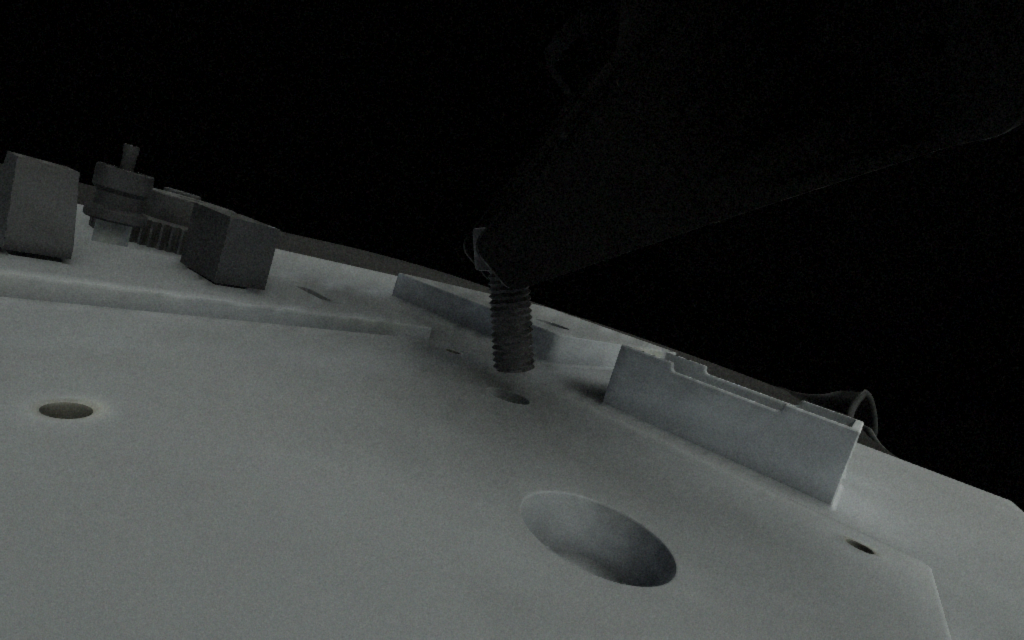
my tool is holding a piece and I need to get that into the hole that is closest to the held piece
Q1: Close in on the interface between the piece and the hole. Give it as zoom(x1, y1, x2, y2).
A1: zoom(450, 270, 650, 470)
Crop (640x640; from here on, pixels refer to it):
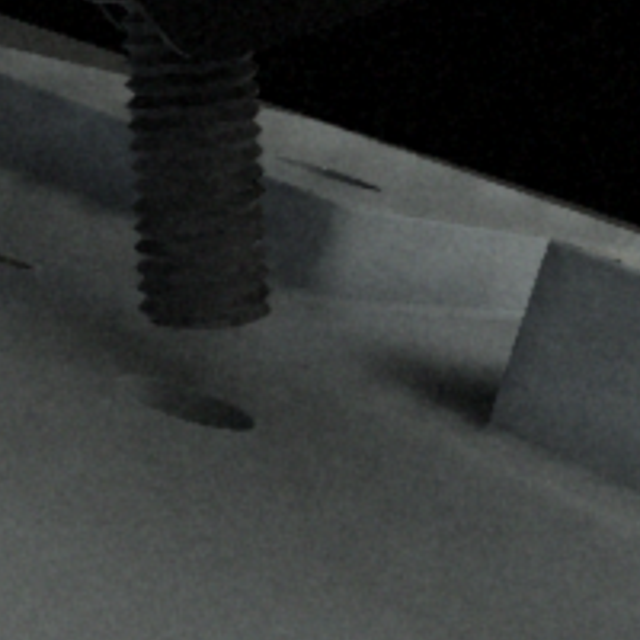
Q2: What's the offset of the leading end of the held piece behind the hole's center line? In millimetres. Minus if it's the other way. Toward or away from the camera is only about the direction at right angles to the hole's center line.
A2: 0
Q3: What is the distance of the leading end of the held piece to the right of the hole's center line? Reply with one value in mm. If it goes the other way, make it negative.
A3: -1
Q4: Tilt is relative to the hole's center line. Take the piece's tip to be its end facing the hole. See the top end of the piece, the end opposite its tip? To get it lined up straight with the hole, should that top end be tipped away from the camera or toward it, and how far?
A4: Away from the camera, 6 degrees.
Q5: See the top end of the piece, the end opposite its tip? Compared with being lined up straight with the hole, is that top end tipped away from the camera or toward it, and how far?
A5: Toward the camera, 6 degrees.
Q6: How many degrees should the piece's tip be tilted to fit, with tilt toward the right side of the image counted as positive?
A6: -20°
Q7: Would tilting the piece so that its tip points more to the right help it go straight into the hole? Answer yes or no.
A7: no
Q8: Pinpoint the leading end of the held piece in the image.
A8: (204, 312)
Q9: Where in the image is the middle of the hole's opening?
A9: (185, 400)
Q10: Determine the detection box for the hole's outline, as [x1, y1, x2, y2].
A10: [118, 374, 253, 428]
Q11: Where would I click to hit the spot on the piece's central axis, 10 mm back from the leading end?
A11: (196, 156)
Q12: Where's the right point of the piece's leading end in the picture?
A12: (271, 310)
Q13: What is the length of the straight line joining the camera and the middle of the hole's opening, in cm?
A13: 10.4 cm
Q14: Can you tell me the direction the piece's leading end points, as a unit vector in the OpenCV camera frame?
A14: [0.05, 0.98, 0.17]
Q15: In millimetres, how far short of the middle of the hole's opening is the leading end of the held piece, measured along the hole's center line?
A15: 6 mm
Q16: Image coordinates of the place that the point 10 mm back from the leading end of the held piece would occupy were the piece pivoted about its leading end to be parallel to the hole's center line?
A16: (252, 161)
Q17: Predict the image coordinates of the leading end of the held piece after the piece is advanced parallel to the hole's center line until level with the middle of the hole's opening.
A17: (177, 398)
